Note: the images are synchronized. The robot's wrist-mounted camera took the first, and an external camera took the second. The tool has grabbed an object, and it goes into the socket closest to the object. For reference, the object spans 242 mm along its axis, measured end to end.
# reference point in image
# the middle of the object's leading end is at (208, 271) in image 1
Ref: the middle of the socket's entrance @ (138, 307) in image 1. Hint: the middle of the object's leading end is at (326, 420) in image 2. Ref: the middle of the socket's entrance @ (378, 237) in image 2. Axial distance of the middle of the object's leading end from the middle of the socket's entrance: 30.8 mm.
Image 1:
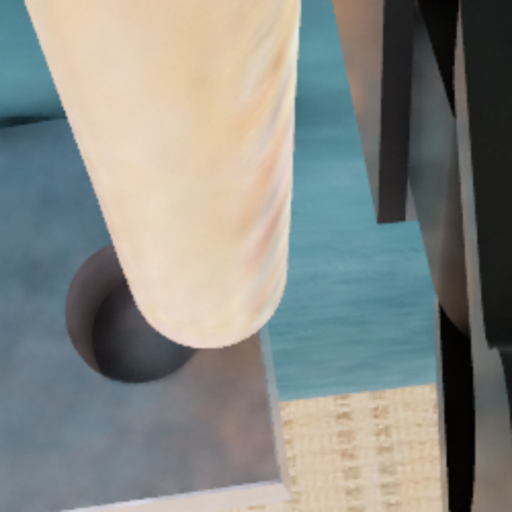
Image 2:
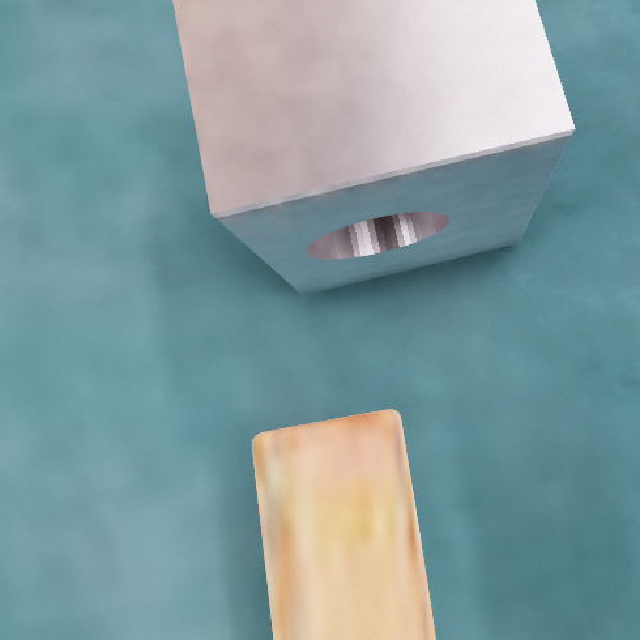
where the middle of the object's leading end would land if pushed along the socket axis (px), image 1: (225, 307)
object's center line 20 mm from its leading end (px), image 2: (342, 540)
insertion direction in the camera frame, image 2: [-0.24, -0.94, 0.24]
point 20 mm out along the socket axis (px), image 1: (120, 284)
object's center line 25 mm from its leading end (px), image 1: (201, 229)
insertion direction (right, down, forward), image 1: [0.10, 0.39, 0.92]

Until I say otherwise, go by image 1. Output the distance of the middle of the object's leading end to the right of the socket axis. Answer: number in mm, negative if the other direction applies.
+16.5
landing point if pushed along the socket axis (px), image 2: (292, 254)
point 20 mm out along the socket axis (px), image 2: (402, 339)

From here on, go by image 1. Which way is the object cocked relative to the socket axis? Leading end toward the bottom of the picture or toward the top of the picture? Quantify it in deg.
2 deg down

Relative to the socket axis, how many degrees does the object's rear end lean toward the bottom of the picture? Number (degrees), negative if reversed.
-2

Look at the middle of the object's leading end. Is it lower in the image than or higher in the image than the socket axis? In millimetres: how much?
0.5 mm lower

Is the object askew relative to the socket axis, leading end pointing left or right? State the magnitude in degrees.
4 deg left

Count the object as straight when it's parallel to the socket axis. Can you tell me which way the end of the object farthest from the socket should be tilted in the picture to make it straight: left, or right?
Left
